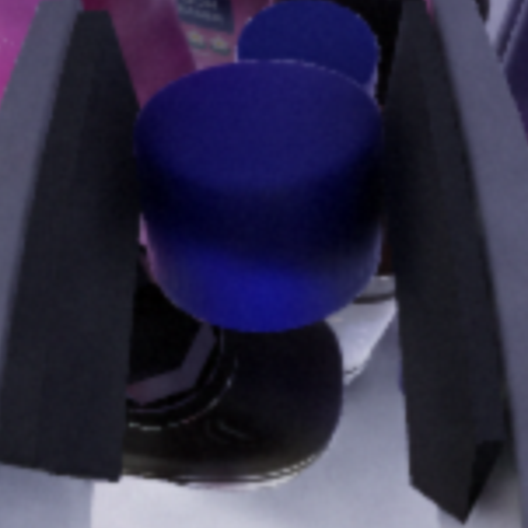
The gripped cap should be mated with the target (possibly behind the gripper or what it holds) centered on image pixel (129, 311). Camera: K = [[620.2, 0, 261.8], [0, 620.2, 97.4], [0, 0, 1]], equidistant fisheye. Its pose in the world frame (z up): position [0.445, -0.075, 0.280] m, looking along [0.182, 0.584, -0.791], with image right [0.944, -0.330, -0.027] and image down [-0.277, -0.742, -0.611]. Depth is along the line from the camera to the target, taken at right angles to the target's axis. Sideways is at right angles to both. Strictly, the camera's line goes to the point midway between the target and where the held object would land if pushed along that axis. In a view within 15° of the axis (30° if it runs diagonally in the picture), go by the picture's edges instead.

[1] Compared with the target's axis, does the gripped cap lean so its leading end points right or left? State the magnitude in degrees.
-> Left, 7°
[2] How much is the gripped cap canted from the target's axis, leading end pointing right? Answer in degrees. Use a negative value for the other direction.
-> -7
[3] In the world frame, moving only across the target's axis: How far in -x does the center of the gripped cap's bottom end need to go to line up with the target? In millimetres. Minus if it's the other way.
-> 20
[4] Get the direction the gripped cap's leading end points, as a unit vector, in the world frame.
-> [-0.11, -0.37, -0.92]
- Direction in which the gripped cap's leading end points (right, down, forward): [0.04, 0.87, 0.49]
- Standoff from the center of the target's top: 17 mm
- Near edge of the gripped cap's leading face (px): [315, 324]
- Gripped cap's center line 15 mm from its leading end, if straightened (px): [261, 183]
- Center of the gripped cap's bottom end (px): [264, 243]
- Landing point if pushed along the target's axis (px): [267, 290]
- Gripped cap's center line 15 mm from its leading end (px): [259, 142]
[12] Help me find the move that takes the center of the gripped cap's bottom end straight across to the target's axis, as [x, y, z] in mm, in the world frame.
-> [-20.4, 3.3, 0.0]
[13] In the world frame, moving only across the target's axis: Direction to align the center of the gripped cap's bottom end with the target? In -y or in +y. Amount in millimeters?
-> +y, 3 mm
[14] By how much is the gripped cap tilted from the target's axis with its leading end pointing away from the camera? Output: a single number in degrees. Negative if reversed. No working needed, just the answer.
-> -22
